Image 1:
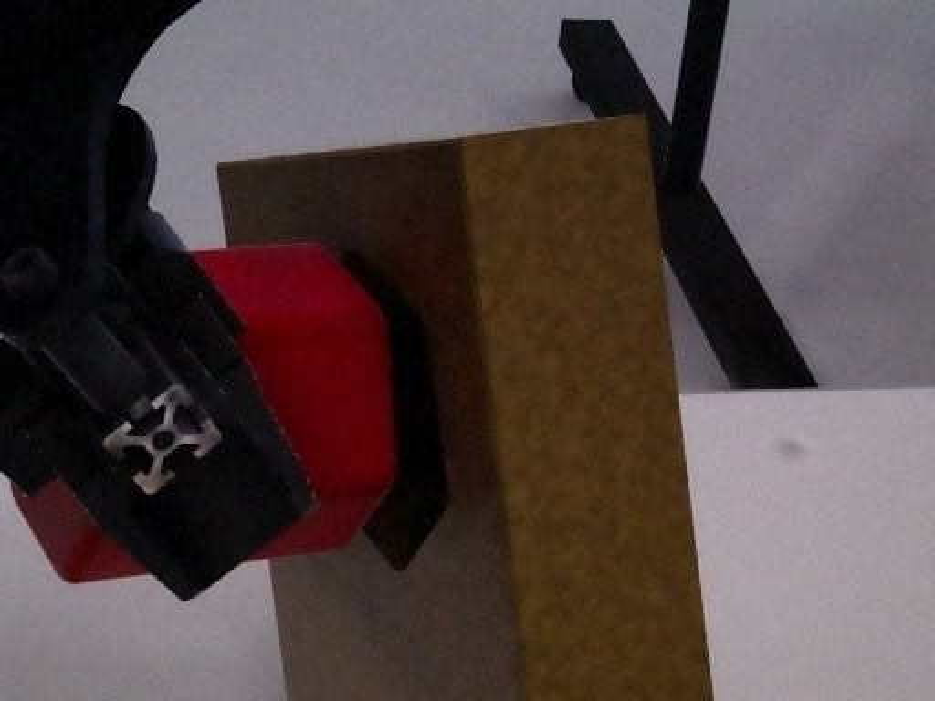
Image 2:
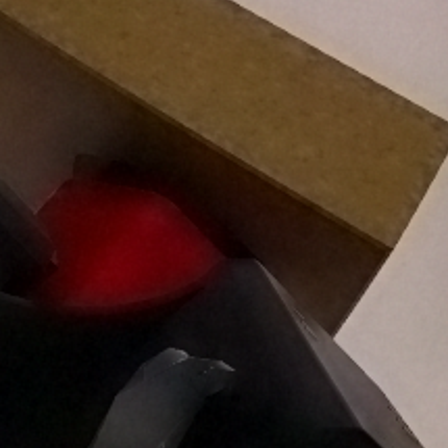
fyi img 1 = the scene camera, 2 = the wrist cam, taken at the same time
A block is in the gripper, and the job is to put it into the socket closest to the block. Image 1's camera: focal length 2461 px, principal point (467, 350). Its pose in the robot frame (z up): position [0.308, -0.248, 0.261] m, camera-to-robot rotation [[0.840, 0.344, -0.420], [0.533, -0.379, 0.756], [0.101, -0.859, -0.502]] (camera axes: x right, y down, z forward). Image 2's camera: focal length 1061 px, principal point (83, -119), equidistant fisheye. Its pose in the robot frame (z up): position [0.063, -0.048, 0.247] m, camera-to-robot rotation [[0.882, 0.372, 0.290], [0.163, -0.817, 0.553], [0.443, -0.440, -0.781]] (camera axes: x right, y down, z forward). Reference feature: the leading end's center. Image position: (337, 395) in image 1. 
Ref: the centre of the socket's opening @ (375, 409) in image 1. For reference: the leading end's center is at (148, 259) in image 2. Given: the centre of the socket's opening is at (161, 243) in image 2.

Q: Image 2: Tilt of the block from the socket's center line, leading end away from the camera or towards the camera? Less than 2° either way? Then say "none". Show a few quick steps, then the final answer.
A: If it were straight, the block would be seen about 64° from end-on
It's seen about 59° from end-on
Its back end leans 64 - 59 = 5° towards the camera, so its leading end points away from the camera
Final answer: Away

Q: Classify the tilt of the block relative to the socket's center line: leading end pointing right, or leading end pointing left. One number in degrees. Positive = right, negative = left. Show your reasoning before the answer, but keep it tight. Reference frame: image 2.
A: Leading end at (148, 259)
10 mm back along its center line: (118, 297)
If it were straight, that would be at (116, 298)
The difference has a component of 0.9 px right
At about 5.71 px/mm, that's 0.9 / 5.71 = 0.2 mm
Its back end leans asin(0.2 / 10) = 1° that way, so its leading end points left
Final answer: -1

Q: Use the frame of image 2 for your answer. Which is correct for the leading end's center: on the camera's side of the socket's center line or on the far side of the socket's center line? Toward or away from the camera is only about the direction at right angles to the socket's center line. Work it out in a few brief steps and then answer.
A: Image 2: leading end at (148, 259), socket at (161, 243)
Image 1: leading end at (337, 395), socket at (375, 409)
Let g be the gap along the axis, d the offset away from image 2's camera, and s the offset to the right in image 2
s ≈ 0.0 mm
In image 2 it looks 3.6 mm out along the axis: 0.89 g + 0.46 d = 3.6
In image 1 it looks -3.0 mm across the axis (down is positive): 0.95 d + 0.3 s = -3.0
Solving: g = 5.7 mm, d = -3.2 mm
Final answer: Camera's side
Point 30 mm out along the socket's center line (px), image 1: (175, 446)
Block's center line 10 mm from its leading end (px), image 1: (271, 401)
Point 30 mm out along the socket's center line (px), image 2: (63, 362)
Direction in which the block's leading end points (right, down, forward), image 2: [0.56, -0.47, 0.68]
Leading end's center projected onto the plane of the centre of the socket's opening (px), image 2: (166, 237)
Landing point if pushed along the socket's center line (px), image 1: (374, 388)

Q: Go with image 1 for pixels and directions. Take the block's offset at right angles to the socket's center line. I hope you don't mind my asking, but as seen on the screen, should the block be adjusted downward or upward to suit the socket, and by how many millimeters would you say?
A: Downward, 3.0 mm
